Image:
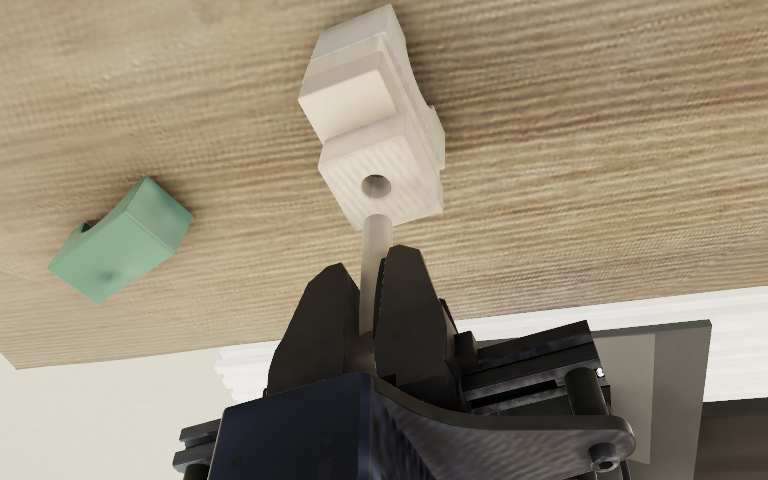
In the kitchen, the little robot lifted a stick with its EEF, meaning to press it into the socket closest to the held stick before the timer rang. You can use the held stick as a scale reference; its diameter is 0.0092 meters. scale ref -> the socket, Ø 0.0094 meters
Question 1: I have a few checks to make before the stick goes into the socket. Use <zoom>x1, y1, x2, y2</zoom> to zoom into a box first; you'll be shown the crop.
<zoom>280, 110, 460, 290</zoom>
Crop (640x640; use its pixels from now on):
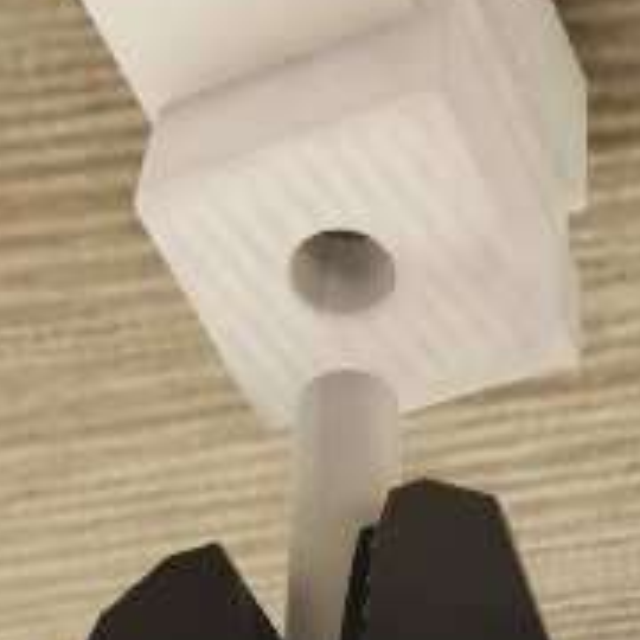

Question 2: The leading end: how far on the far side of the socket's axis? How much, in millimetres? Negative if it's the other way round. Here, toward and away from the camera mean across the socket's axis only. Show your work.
Leading end at (347, 409), socket at (341, 276)
Gap along the axis ≈ 15.4 mm
Pushed straight in, it lands at (359, 305)
Its miss has a component of 26.0 px to the far side
Scale that way ≈ 8.89 px/mm
Offset = 26.0 / 8.89 = 2.9 mm
=> 2.9

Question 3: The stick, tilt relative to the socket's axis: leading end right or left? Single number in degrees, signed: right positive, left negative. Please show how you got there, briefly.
Leading end at (347, 409)
20 mm back along its center line: (345, 564)
If it were straight, that would be at (328, 564)
The difference has a component of 16.8 px right
At about 12.5 px/mm, that's 16.8 / 12.5 = 1.3 mm
Its back end leans asin(1.3 / 20) = 4° that way, so its leading end points left
=> -4

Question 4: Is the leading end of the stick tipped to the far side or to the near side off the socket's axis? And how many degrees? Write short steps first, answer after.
Leading end at (347, 409)
20 mm back along its center line: (345, 564)
If it were straight, that would be at (328, 564)
The difference has a component of 2.3 px to the near side
At about 9.21 px/mm, that's 2.3 / 9.21 = 0.2 mm
Its back end leans asin(0.2 / 20) = 1° that way, so its leading end points to the far side
=> far side, 1°

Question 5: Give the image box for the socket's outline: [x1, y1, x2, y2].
[288, 233, 393, 319]

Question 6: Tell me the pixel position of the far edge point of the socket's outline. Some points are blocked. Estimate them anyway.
(336, 319)

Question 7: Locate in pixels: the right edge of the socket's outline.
(394, 283)

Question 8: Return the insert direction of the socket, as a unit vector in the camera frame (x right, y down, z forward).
[0.07, -0.64, 0.77]

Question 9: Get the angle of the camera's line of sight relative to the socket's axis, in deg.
35°
